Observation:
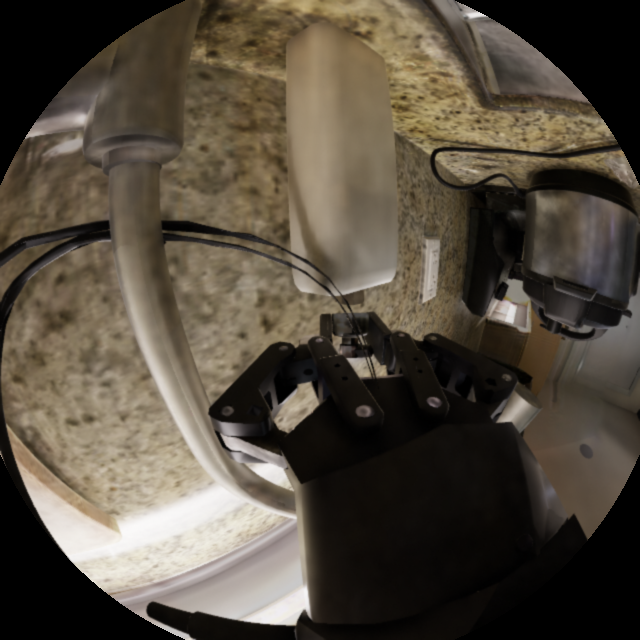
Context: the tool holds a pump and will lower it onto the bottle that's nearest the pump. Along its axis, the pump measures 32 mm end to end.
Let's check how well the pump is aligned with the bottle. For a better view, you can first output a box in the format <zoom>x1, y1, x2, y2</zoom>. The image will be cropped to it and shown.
<zoom>300, 260, 410, 370</zoom>
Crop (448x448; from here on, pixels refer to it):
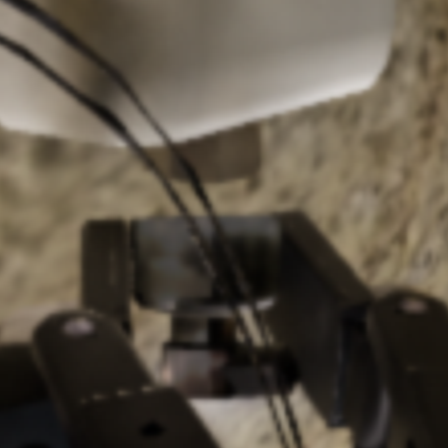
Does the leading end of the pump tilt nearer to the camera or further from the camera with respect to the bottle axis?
Further
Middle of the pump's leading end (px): (204, 212)
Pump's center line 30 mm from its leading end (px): (202, 390)
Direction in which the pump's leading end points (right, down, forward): [0.00, -1.00, -0.06]
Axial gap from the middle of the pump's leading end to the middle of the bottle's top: 8.2 mm
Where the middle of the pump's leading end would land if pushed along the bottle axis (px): (205, 165)
